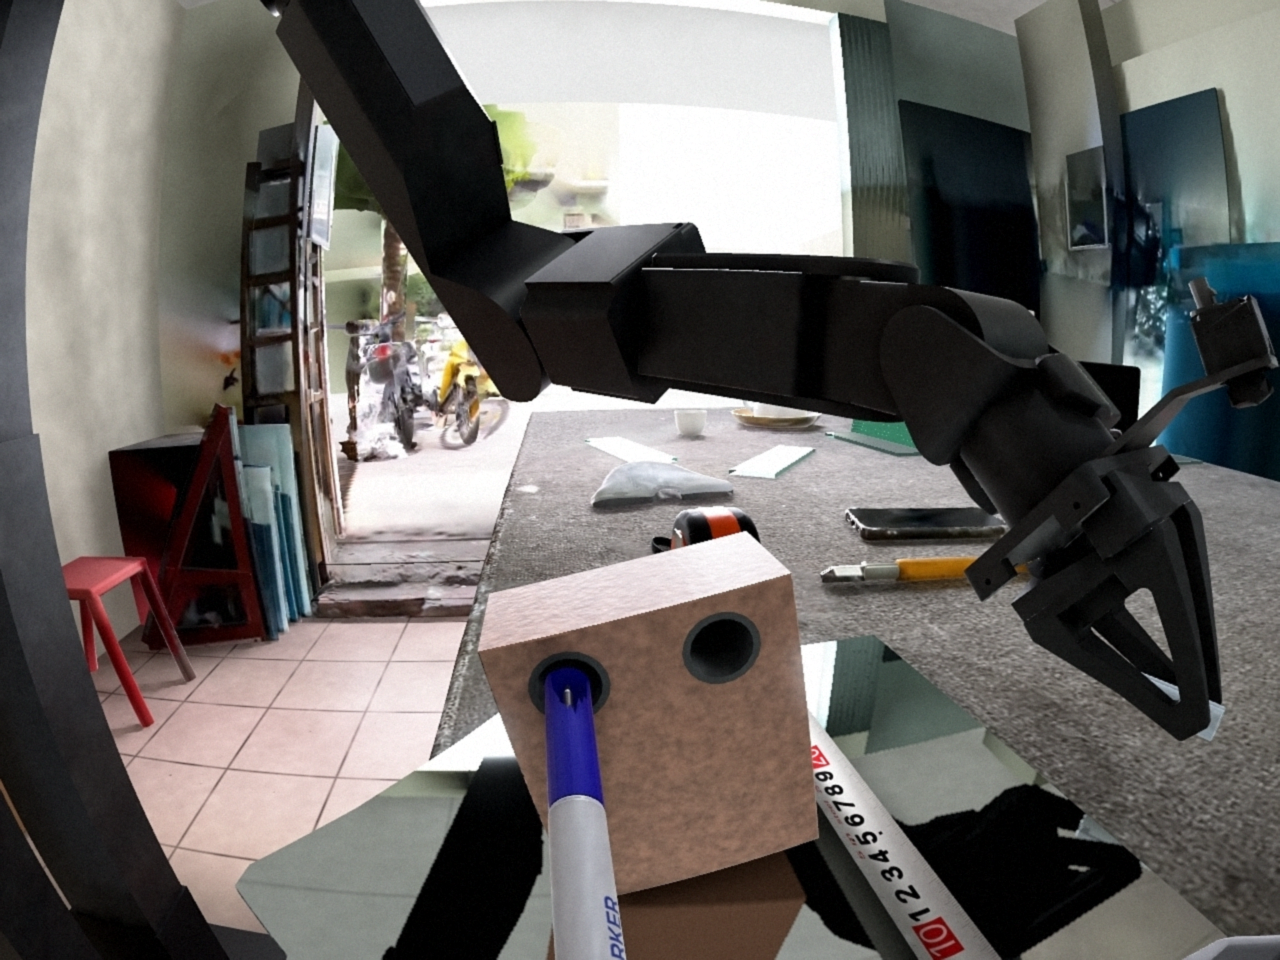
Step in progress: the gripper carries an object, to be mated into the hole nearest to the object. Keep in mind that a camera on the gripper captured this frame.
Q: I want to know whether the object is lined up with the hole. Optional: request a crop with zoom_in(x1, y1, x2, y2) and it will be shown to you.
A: zoom_in(460, 640, 650, 830)
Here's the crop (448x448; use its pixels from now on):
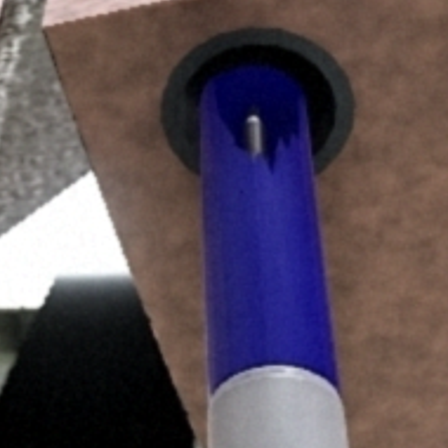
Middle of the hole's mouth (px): (257, 112)
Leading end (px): (252, 103)
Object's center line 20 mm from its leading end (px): (262, 245)
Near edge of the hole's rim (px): (252, 43)
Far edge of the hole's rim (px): (263, 177)
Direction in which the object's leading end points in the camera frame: [-0.14, -0.34, 0.93]
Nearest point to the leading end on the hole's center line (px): (259, 123)
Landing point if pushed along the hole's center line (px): (251, 92)
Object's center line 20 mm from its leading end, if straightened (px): (262, 219)
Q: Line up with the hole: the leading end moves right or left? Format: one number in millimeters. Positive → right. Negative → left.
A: 0.5
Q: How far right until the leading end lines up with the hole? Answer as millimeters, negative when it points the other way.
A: 0.5
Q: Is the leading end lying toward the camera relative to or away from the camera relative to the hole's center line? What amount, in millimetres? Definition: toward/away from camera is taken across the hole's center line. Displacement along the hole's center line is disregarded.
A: Toward, 2.3 mm
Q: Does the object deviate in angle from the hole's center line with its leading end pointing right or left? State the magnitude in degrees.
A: Right, 1 deg
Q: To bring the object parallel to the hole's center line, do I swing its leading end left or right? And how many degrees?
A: Left, 1 deg
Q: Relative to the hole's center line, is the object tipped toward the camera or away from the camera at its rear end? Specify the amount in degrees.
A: Away, 8 deg
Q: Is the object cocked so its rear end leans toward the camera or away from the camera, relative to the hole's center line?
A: Away
